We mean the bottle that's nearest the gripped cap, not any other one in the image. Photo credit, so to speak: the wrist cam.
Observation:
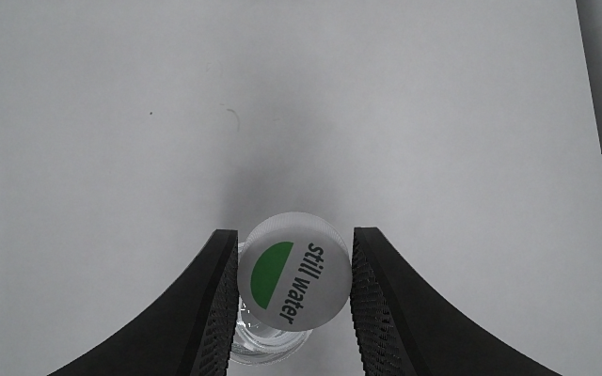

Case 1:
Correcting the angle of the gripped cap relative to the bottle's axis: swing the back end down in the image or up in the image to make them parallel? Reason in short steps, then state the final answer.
Leading end at [294, 263]
10 mm back along its center line: [294, 278]
If it were straight, that would be at [300, 261]
The difference has a component of 17.0 px down in the image
At about 3.79 px/mm, that's 17.0 / 3.79 = 4.5 mm
Its back end leans asin(4.5 / 10) = 27° that way, so its leading end points up in the image
Answer: Up

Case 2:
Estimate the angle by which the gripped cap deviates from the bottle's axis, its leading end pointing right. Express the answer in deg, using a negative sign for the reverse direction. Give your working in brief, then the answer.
Leading end at [294, 263]
10 mm back along its center line: [294, 278]
If it were straight, that would be at [300, 261]
The difference has a component of 5.2 px left
At about 3.68 px/mm, that's 5.2 / 3.68 = 1.4 mm
Its back end leans asin(1.4 / 10) = 8° that way, so its leading end points right
Answer: 8

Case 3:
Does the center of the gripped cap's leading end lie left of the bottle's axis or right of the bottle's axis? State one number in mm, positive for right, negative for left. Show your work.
Leading end at [294, 263], bottle at [274, 310]
Gap along the axis ≈ 19.3 mm
Pushed straight on, it lands at [286, 265]
Its miss has a component of 11.0 px right
Scale that way ≈ 3.03 px/mm
Offset = 11.0 / 3.03 = 3.6 mm
Answer: 3.6

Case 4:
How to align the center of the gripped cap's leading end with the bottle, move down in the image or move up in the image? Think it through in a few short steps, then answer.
Leading end at [294, 263], bottle at [274, 310]
Gap along the axis ≈ 19.3 mm
Pushed straight on, it lands at [286, 265]
Its miss has a component of 44.2 px up in the image
Scale that way ≈ 3.12 px/mm
Offset = 44.2 / 3.12 = 14.2 mm
Answer: Down

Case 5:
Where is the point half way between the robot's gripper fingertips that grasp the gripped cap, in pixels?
[294, 260]

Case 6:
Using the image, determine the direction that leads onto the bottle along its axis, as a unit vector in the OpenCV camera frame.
[-0.17, 0.21, 0.96]

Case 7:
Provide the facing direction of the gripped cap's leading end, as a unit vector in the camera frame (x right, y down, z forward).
[-0.01, -0.25, 0.97]
